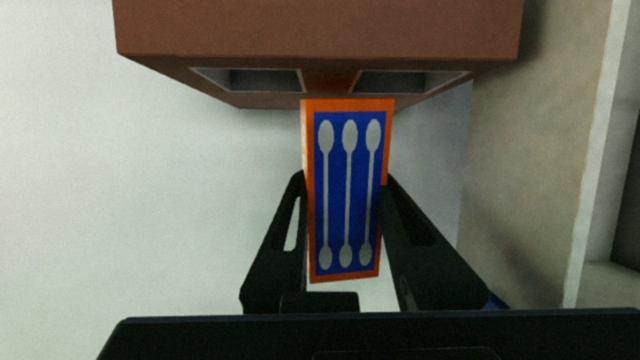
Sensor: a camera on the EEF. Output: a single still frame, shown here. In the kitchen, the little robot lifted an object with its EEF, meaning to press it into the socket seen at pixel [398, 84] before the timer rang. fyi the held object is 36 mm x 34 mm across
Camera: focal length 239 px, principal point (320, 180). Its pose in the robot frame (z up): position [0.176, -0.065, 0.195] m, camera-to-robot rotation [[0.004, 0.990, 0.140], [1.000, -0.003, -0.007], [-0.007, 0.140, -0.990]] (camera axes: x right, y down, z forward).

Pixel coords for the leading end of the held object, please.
(341, 98)

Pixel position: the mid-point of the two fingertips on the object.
(341, 178)

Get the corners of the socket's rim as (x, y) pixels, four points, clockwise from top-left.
(362, 71), (465, 72), (423, 93), (350, 92)

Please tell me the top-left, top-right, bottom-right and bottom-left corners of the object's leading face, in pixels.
(300, 99), (305, 98), (394, 98), (367, 98)

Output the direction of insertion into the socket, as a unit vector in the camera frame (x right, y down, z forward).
[0.01, -0.99, -0.14]

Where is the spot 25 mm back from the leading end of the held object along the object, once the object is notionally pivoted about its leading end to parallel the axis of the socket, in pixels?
(340, 153)

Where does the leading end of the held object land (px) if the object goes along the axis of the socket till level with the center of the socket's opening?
(341, 84)

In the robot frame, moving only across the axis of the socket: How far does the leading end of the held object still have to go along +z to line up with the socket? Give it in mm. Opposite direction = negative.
2.0

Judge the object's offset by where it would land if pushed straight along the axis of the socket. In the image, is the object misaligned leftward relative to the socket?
Yes

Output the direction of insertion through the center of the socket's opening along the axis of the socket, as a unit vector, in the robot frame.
[-1.00, 0.02, 0.00]

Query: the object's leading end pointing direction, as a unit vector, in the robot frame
[-0.98, 0.00, 0.18]

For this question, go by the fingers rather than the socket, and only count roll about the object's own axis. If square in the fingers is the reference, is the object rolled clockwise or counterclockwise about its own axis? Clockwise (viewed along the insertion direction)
Clockwise

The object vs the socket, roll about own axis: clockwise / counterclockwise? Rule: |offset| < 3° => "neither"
Clockwise

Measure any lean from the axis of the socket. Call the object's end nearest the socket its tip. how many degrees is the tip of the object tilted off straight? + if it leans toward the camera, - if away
+10°

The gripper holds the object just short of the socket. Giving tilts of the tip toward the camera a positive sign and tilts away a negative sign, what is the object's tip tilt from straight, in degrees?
+10°

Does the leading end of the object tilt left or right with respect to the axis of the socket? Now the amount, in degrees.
1° right

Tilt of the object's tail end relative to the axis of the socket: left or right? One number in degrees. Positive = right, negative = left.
-1
